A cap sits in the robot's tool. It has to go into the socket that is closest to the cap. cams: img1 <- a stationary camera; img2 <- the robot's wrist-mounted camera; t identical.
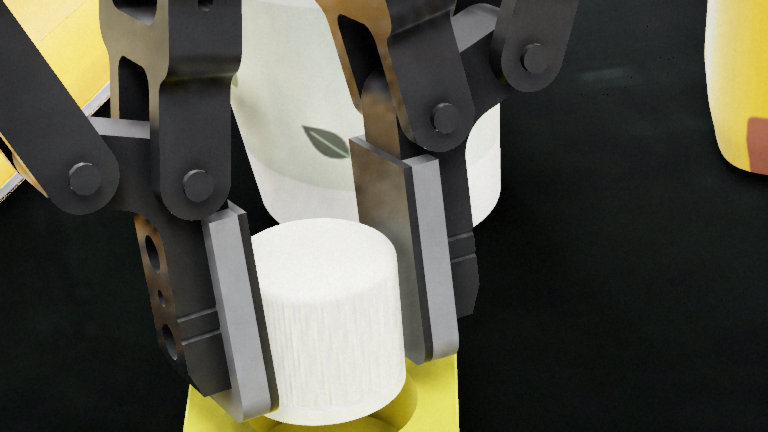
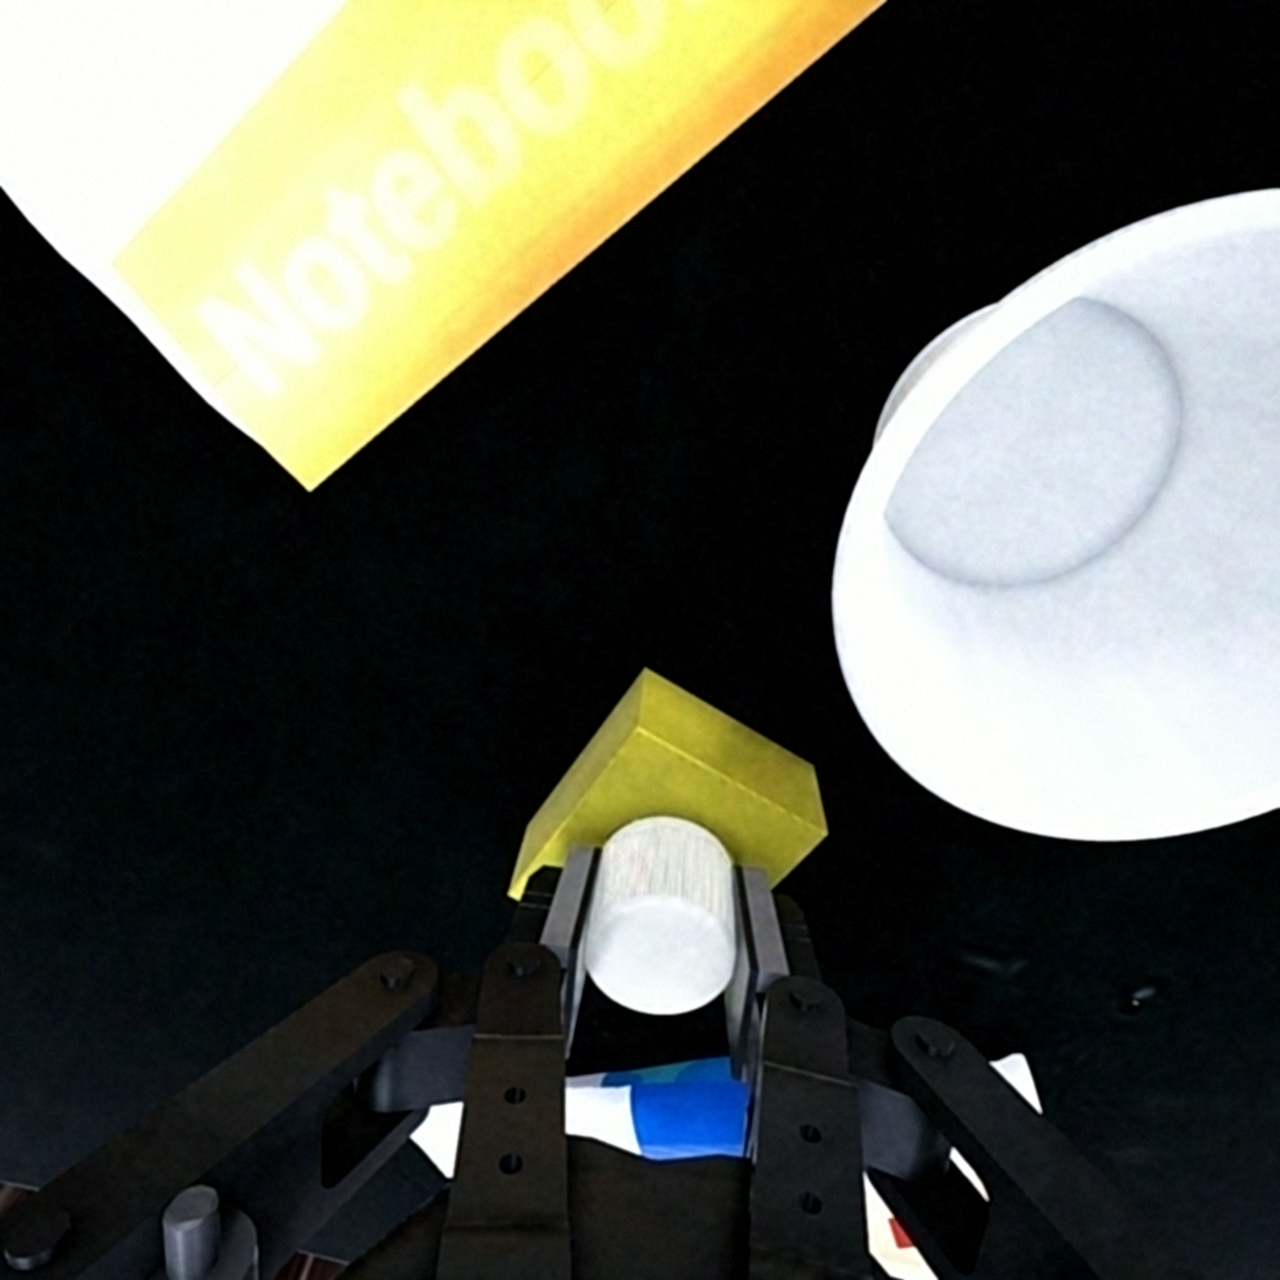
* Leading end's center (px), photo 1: (323, 380)
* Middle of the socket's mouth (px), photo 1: (329, 397)
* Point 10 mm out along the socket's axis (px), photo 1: (328, 351)
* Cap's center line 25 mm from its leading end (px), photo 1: (311, 256)
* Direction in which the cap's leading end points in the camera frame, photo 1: [0.07, 0.88, 0.47]
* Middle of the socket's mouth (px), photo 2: (664, 871)
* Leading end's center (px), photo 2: (664, 872)
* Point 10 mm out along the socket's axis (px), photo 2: (662, 905)
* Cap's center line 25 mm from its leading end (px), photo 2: (658, 959)
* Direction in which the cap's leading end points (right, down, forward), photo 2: [0.07, -0.37, 0.92]
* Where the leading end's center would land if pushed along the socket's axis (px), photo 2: (665, 864)
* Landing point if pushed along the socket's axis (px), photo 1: (324, 391)

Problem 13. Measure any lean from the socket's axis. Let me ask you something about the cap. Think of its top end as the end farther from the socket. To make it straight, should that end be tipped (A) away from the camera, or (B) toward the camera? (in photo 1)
B

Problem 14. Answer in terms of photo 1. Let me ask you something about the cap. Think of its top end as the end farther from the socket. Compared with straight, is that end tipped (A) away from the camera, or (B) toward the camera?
A

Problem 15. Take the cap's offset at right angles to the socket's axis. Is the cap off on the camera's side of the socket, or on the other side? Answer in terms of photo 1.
the other side
